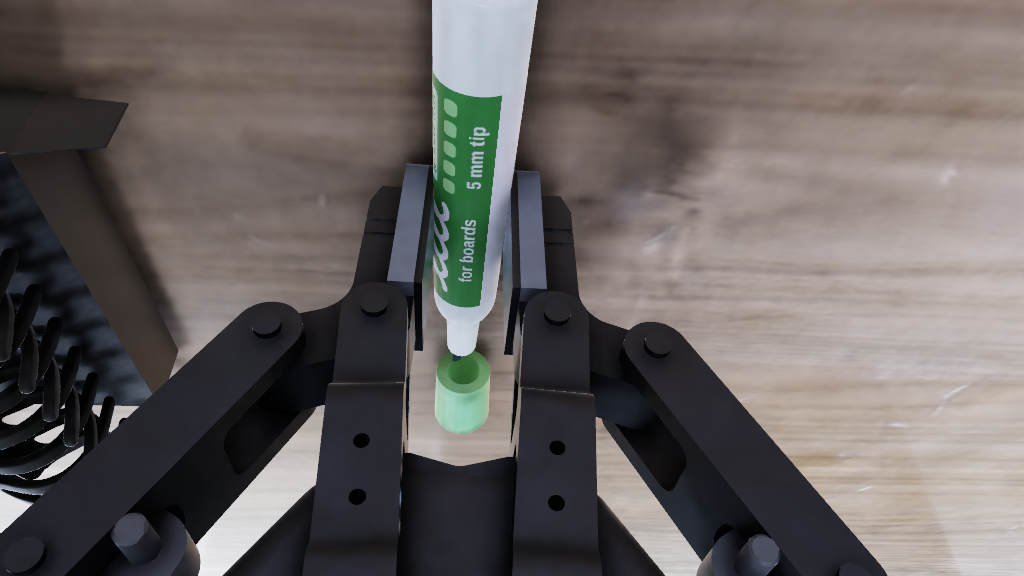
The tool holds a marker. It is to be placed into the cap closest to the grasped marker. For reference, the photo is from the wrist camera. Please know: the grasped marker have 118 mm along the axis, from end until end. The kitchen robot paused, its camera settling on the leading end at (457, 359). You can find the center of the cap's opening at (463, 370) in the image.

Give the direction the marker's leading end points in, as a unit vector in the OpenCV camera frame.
[-0.09, 0.62, 0.78]
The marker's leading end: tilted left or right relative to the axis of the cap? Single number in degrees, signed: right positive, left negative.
-1
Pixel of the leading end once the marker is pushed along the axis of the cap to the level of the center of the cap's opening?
(457, 364)
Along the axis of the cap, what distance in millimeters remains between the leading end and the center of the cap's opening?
3.0 mm
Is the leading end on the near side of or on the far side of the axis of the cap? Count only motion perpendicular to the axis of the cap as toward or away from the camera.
Far side
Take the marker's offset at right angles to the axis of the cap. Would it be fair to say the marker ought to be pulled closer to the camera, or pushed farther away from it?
pulled
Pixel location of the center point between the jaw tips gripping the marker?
(470, 218)
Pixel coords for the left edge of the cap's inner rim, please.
(446, 369)
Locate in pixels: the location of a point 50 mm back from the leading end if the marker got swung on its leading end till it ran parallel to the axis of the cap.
(461, 242)
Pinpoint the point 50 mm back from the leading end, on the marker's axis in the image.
(465, 243)
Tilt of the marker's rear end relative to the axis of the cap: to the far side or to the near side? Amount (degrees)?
0°
